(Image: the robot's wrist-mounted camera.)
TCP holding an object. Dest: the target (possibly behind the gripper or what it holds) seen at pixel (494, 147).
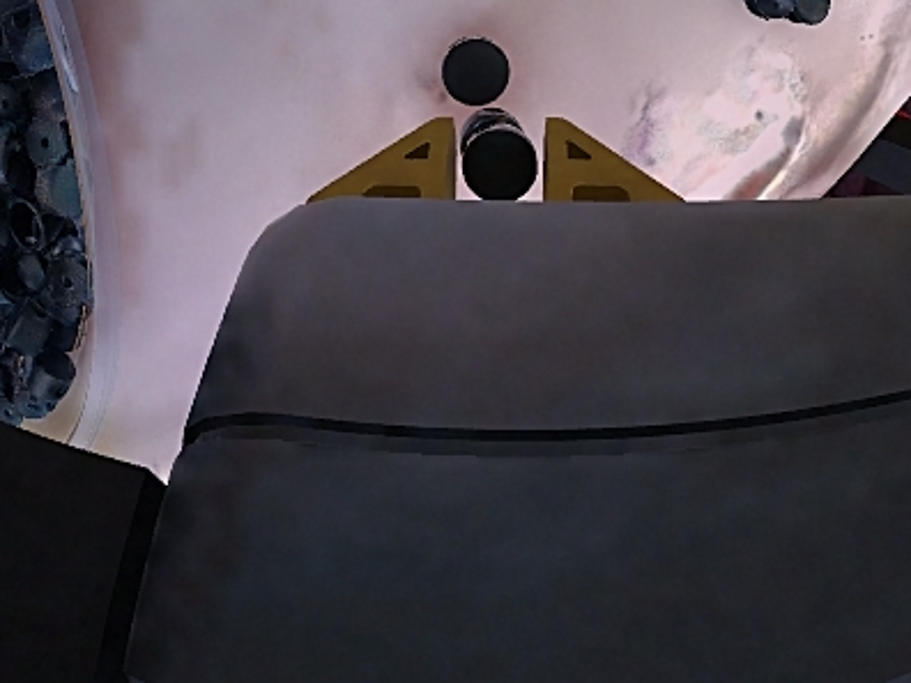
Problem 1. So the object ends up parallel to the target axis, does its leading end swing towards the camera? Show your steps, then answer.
If it were straight, the object would be seen about 16° from end-on
It's seen about 11° from end-on
Its rear end leans 16 - 11 = 5° towards the camera, so its leading end points away from the camera
=> Yes
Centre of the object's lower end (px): [499, 158]
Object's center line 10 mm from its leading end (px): [499, 167]
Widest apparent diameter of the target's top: 67 px
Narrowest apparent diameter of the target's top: 65 px
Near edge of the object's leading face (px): [486, 124]
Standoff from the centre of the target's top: 8.6 mm
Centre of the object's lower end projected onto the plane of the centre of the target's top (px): [495, 148]
